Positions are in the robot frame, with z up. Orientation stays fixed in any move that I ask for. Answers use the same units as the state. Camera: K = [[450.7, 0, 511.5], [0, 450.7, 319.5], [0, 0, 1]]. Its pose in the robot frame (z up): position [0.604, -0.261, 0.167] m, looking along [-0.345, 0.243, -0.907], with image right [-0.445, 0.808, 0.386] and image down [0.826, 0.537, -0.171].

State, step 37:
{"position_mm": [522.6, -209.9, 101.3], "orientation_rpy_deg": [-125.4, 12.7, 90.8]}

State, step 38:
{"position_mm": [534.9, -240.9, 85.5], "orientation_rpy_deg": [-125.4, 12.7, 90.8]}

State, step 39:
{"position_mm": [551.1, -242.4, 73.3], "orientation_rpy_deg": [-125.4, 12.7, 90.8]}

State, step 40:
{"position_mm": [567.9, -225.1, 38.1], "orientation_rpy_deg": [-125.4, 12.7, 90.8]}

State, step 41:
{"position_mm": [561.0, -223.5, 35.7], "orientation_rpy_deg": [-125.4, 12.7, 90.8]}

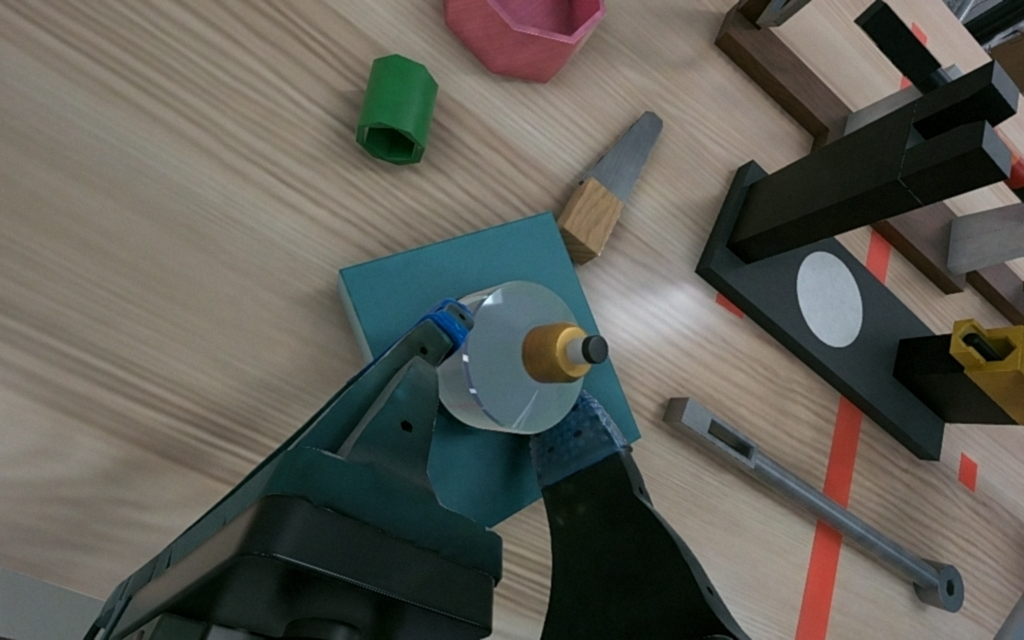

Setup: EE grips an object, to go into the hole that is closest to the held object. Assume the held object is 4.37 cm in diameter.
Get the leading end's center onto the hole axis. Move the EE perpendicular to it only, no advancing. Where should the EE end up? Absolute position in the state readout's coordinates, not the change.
[561.0, -223.6, 35.7]

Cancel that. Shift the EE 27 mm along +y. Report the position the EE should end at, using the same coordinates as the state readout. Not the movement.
[561.0, -196.5, 35.7]
